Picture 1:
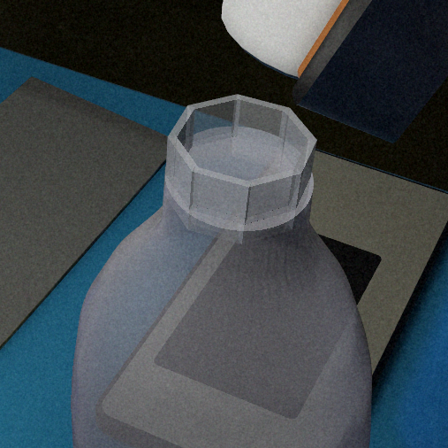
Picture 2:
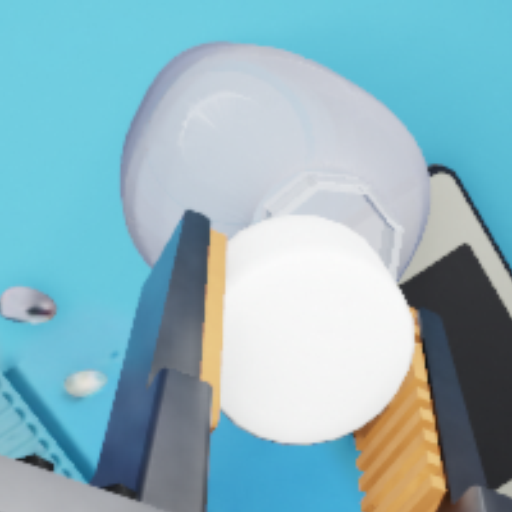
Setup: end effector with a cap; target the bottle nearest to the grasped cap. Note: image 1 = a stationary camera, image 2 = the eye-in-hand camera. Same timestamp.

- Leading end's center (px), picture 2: (291, 307)
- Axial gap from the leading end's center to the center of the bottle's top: 24.8 mm
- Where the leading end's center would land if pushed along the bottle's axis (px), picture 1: (301, 172)
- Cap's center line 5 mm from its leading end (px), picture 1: (330, 7)
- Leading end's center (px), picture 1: (320, 38)
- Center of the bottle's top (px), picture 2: (334, 250)
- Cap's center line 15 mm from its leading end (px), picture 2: (308, 351)
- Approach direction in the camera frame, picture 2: [-0.13, -0.25, 0.96]
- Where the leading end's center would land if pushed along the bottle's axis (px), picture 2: (266, 272)
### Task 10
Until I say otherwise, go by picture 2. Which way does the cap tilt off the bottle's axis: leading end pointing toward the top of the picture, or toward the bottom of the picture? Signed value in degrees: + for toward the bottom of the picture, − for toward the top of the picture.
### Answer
-10
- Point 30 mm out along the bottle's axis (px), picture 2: (378, 290)
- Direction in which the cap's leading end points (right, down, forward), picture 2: [-0.11, -0.41, 0.90]
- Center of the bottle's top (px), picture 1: (243, 137)
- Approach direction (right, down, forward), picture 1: [-0.06, 0.72, 0.69]
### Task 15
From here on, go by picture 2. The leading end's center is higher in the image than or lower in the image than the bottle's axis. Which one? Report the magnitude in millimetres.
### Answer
Lower, 3.5 mm
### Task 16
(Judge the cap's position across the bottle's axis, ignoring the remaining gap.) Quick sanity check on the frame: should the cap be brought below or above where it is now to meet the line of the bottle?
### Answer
Above
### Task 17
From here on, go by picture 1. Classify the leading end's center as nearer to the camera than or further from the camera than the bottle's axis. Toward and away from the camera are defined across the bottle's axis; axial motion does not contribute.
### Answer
Nearer
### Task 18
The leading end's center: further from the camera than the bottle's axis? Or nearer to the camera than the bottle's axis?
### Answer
Nearer
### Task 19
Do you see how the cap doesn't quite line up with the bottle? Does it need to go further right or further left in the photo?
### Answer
It needs to go further left.
